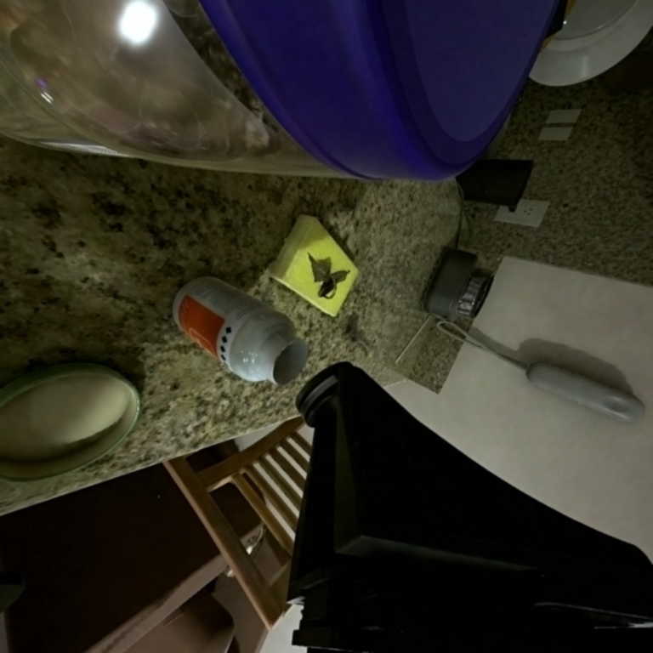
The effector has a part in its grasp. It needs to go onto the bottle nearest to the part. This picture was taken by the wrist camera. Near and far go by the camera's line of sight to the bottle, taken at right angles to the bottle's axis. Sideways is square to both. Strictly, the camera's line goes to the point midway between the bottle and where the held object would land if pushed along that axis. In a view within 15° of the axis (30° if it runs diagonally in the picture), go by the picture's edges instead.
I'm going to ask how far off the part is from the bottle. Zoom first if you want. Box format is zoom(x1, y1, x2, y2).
zoom(260, 300, 390, 430)
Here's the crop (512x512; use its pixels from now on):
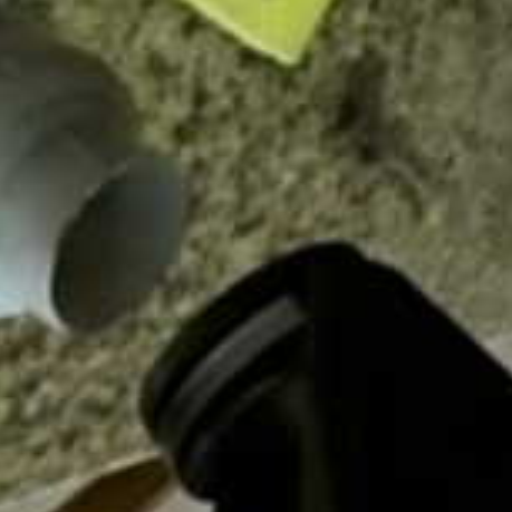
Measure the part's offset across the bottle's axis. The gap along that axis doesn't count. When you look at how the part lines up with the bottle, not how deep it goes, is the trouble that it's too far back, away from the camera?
Yes
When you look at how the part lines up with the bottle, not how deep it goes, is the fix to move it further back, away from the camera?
No
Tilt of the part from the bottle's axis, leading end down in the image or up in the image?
Up
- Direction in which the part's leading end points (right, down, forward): [-0.56, -0.64, 0.52]
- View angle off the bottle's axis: 56 degrees
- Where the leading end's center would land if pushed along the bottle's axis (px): (138, 260)
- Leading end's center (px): (255, 337)
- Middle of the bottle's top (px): (123, 247)
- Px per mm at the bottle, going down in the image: 6.6
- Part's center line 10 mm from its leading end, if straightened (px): (309, 372)
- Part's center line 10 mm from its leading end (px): (295, 390)
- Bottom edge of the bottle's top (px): (64, 336)
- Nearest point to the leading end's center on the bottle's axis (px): (243, 324)
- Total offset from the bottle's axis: 5 mm
